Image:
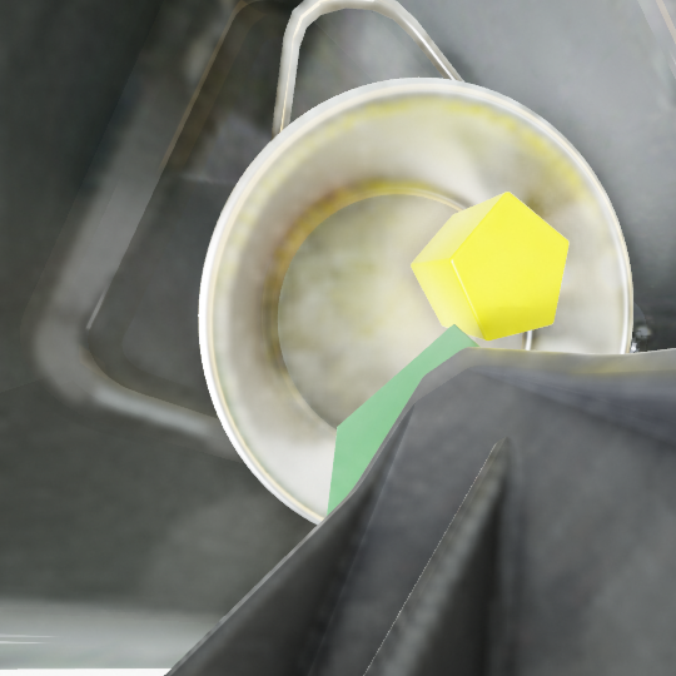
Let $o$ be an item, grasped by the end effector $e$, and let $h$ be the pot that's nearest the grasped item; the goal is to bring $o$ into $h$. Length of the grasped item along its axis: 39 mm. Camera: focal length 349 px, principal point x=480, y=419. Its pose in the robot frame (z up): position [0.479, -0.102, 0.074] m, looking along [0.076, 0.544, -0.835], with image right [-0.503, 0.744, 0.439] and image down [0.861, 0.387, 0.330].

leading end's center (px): x=429, y=409
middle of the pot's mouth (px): x=473, y=362
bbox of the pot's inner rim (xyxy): [214, 96, 628, 540]
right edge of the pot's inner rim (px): x=626, y=346
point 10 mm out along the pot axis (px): x=490, y=370
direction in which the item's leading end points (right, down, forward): [-0.31, -0.42, 0.85]
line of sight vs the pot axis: 28°
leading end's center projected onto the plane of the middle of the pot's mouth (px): x=424, y=404
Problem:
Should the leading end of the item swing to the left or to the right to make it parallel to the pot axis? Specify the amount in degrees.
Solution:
left, 8°
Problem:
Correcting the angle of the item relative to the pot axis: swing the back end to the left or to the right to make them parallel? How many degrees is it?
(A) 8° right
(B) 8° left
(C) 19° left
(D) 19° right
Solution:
A
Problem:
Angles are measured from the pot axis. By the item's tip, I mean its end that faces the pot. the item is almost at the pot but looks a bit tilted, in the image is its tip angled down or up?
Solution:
its tip is angled up.
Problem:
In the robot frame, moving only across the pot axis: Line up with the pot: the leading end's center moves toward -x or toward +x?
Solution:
-x
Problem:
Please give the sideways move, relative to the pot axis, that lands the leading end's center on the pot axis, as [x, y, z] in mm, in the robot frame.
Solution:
[-16.6, 6.6, 0.0]
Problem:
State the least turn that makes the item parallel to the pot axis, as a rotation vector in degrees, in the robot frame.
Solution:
[-4, -8, 0]
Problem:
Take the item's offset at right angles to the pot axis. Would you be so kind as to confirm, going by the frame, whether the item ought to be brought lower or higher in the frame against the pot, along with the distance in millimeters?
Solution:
Higher, 10 mm
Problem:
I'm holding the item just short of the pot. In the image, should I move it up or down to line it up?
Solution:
up
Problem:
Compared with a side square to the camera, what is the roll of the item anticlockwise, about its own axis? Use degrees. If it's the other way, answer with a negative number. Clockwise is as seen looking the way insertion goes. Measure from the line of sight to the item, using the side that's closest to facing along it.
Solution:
19
